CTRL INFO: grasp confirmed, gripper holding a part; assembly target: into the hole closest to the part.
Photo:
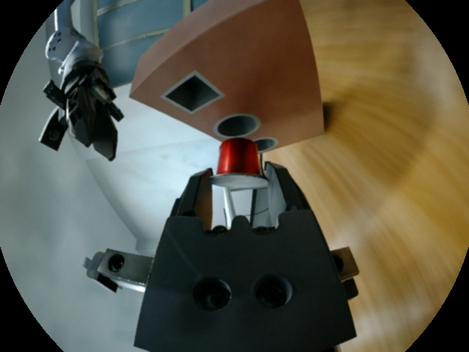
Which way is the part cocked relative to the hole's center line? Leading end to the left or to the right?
Right
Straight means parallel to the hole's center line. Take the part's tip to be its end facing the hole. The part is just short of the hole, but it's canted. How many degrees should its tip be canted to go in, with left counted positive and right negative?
+10°
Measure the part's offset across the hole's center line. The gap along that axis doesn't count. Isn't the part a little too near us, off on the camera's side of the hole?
Yes
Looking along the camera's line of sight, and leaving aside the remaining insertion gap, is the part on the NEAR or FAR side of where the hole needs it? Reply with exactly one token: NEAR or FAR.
NEAR
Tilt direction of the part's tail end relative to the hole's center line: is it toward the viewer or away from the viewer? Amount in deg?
1° toward
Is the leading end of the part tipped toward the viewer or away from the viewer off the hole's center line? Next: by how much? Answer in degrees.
1° away
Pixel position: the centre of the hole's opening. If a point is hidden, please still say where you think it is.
(237, 127)
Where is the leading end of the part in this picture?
(238, 140)
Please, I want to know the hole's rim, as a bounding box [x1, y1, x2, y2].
[217, 116, 256, 136]
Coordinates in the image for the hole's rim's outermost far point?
(238, 135)
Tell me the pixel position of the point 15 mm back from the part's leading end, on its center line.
(238, 162)
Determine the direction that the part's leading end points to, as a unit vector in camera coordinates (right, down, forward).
[0.02, -0.97, 0.24]
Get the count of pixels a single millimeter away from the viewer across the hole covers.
0.7
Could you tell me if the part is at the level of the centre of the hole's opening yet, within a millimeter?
No
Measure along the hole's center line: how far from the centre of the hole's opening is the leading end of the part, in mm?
12.9 mm
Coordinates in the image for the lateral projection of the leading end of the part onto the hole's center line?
(240, 143)
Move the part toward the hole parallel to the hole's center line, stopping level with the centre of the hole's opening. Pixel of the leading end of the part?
(235, 124)
